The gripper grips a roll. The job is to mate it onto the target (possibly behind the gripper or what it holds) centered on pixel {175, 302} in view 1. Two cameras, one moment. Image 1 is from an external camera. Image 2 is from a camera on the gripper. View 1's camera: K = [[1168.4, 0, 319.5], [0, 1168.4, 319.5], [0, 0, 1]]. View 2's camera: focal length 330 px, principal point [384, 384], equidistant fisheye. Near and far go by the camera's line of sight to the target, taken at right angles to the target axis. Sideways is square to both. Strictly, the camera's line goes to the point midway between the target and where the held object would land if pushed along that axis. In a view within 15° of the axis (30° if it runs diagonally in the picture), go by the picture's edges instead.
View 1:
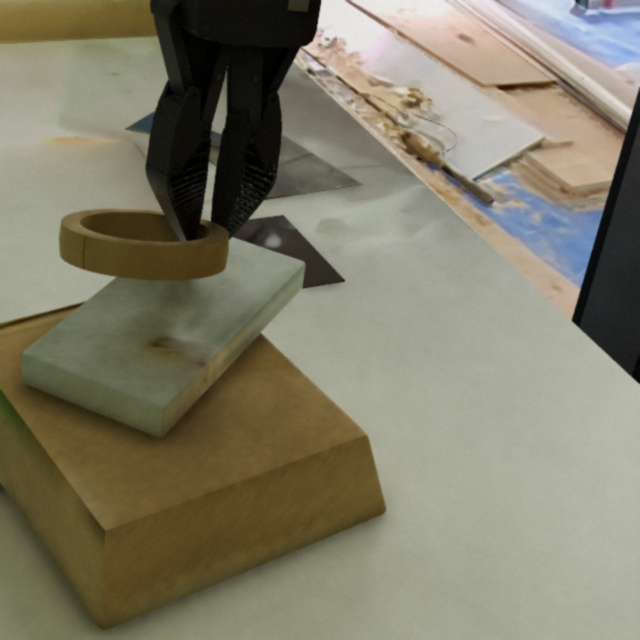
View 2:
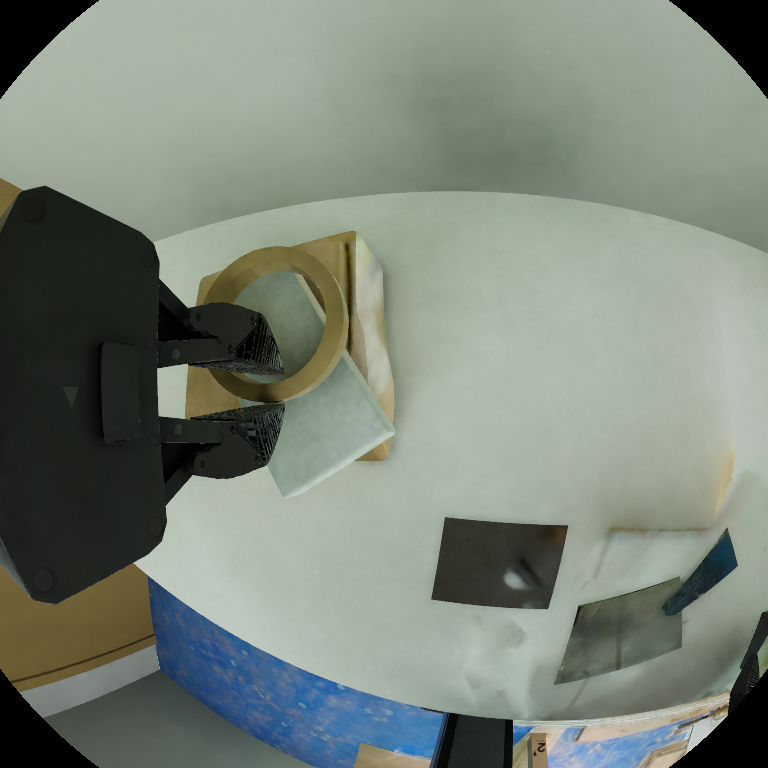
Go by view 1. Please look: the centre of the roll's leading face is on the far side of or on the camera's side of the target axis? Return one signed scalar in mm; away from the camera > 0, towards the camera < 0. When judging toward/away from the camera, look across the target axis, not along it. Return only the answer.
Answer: 8
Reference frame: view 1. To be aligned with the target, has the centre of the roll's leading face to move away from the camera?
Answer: no
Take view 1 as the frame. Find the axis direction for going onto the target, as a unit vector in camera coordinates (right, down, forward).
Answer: [-0.12, 0.83, 0.55]
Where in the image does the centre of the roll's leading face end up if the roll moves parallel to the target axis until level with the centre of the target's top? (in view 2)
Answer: [294, 336]
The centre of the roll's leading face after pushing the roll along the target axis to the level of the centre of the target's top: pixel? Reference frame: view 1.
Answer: [142, 292]
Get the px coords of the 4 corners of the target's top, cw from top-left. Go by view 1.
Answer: [20, 351], [185, 219], [306, 260], [163, 407]
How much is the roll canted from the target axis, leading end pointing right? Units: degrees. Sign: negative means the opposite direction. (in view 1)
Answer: -1
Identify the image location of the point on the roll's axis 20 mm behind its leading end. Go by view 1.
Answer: [146, 226]
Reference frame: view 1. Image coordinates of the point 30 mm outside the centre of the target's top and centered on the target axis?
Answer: [178, 259]
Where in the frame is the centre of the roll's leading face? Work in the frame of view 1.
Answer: [143, 259]
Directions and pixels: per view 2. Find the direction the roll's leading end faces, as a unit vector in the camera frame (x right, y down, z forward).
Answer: [0.04, 0.01, 1.00]
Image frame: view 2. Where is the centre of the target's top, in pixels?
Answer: [273, 357]
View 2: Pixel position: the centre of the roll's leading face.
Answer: [276, 326]
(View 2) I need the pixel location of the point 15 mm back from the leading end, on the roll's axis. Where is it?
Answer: [267, 322]
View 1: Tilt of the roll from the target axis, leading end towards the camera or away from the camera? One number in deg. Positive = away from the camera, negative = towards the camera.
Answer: -18
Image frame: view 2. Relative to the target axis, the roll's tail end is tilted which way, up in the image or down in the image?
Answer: down
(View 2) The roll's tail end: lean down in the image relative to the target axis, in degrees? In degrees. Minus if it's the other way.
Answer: 2
